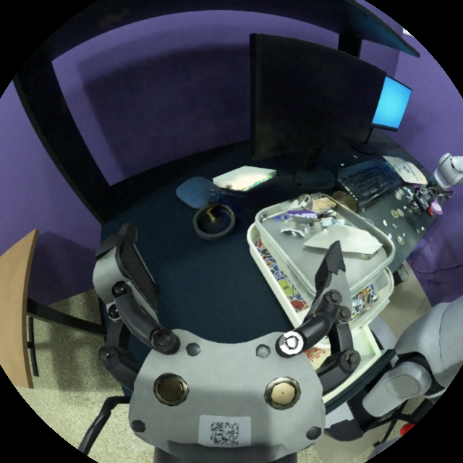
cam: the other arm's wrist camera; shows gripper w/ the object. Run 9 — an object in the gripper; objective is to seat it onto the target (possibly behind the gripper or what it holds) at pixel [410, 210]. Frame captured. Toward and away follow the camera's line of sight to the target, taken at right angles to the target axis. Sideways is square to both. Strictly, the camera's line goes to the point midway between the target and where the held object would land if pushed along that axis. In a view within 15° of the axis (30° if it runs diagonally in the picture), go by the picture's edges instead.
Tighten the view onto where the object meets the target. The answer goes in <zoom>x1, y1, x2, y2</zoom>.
<zoom>363, 170, 463, 270</zoom>
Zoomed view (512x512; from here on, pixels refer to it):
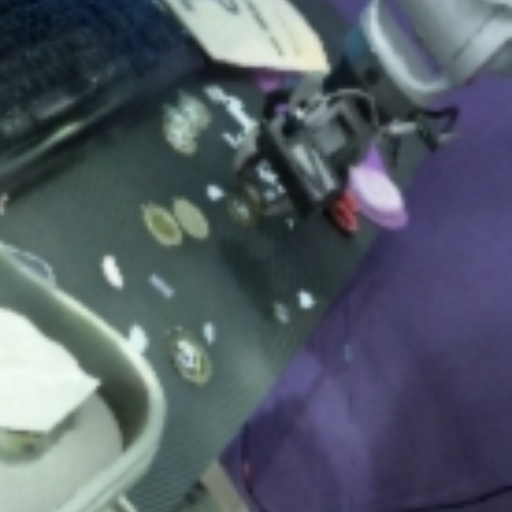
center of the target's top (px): (243, 209)
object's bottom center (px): (251, 193)
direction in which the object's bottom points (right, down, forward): [0.01, 0.43, 0.90]
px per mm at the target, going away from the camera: 0.5

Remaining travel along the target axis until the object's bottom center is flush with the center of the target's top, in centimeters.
Can't tell exactly at this size: about 0.00 to 3.20 cm. A closer look would settle it.
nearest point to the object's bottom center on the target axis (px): (248, 203)
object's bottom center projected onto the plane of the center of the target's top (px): (246, 199)

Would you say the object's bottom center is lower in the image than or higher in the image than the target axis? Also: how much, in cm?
Unclear from this view: probably between 1.00 cm higher and 0.40 cm lower. I'd look again from closer, or from another side.

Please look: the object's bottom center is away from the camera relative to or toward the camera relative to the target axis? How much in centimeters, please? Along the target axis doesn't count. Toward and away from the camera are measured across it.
Hard to tell from this view: somewhere between 1.50 cm away and 4.50 cm away. I'd look again from closer, or from another side.

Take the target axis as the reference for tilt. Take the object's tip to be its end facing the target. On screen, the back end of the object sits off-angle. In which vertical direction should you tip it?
Up
